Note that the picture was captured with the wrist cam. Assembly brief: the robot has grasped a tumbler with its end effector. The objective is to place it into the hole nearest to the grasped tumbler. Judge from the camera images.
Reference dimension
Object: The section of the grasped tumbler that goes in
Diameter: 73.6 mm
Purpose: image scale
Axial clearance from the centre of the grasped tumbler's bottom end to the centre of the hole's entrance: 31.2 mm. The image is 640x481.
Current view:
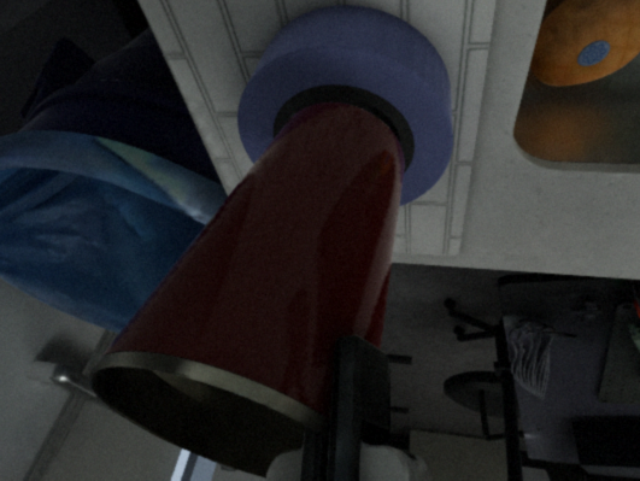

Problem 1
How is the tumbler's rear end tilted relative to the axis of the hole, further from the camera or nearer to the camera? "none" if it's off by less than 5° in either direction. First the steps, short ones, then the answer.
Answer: If it were straight, the tumbler would be seen about 44° from end-on
It's seen about 41° from end-on
Its rear end leans 44 - 41 = 3° nearer to the camera, so its leading end points further from the camera
So: none
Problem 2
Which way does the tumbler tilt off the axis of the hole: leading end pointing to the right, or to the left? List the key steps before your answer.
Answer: Leading end at (342, 156)
50 mm back along its center line: (314, 222)
If it were straight, that would be at (325, 229)
The difference has a component of 12.7 px to the left
At about 2.14 px/mm, that's 12.7 / 2.14 = 5.9 mm
Its rear end leans asin(5.9 / 50) = 7° that way, so its leading end points to the right
So: Right
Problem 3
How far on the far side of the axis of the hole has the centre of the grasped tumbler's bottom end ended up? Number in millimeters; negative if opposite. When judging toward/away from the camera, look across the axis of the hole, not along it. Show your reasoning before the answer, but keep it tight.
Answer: Leading end at (342, 156), hole at (342, 145)
Gap along the axis ≈ 31.2 mm
Pushed straight in, it lands at (349, 121)
Its miss has a component of 25.5 px nearer to the camera
Scale that way ≈ 1.23 px/mm
Offset = 25.5 / 1.23 = 20.7 mm
So: -20.7
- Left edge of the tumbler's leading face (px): (282, 138)
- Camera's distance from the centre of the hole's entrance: 26.4 cm
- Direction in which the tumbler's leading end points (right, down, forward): [0.24, -0.66, 0.71]
